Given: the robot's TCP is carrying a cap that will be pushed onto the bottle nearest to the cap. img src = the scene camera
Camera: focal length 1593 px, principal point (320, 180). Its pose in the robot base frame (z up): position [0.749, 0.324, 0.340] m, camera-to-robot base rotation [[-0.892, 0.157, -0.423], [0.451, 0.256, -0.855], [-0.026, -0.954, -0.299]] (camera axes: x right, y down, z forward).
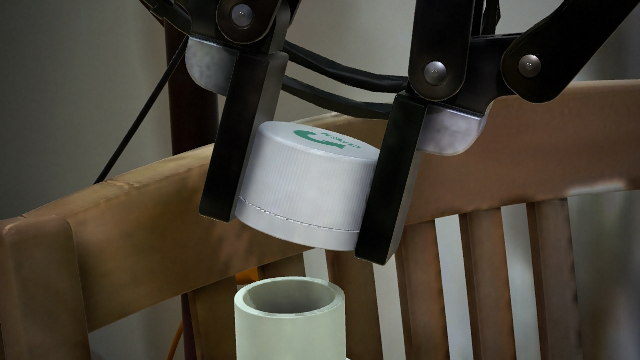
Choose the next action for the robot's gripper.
Tilt the cap's rear end 16° to the left and 6° toward the viewer, pivoting on its lower end. Shift the cap 2.9 mm to the left and 3.0 mm away from the viewer. Then push it straight on.
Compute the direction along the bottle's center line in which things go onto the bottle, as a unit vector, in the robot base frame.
[0.00, 0.00, -1.00]
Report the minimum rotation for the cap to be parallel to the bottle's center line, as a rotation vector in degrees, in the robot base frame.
[2, 17, 0]
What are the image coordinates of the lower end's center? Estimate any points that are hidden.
(300, 228)
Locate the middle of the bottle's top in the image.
(289, 295)
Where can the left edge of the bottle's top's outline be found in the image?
(233, 297)
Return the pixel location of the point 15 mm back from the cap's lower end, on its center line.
(316, 164)
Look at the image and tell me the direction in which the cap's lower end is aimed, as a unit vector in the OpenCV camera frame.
[-0.25, 0.95, 0.19]
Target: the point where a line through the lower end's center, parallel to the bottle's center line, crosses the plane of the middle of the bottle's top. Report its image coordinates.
(302, 300)
